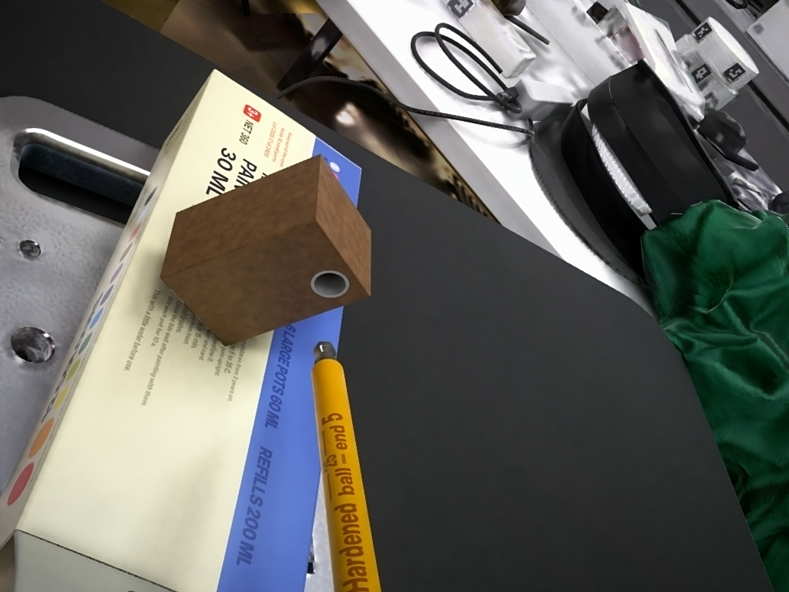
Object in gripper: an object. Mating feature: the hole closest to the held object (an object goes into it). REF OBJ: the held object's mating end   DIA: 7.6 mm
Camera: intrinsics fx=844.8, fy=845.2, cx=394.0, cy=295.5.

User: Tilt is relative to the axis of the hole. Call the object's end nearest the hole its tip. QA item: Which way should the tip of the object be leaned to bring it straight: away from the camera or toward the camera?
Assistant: The tip should be leaned 19.7° toward the camera.
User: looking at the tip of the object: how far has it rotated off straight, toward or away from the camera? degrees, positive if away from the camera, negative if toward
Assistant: +19.7°
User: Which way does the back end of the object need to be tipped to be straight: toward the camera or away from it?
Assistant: The back end needs to be tipped away from the camera.
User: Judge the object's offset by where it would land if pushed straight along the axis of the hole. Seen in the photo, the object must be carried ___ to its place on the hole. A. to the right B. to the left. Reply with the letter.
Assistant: A
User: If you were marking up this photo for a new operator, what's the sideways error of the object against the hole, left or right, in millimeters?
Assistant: Left, 0.6 mm
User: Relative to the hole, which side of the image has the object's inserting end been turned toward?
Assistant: Left
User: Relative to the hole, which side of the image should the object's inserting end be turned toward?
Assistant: Right
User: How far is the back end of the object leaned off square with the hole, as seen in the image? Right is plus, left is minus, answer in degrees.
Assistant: 5.3°
